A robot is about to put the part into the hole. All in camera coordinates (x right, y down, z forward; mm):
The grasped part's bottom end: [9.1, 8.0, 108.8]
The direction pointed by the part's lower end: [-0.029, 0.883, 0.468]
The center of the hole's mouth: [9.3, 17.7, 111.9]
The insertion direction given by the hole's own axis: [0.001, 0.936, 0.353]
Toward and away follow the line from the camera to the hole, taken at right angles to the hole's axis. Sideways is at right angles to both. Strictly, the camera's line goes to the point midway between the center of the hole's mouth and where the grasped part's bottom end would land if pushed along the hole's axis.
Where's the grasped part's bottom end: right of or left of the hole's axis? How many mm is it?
left, 0.2 mm
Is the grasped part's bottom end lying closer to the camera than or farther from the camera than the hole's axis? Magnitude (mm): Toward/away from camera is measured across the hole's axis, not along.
farther, 0.5 mm
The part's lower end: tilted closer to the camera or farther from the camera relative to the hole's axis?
farther
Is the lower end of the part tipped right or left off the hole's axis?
left
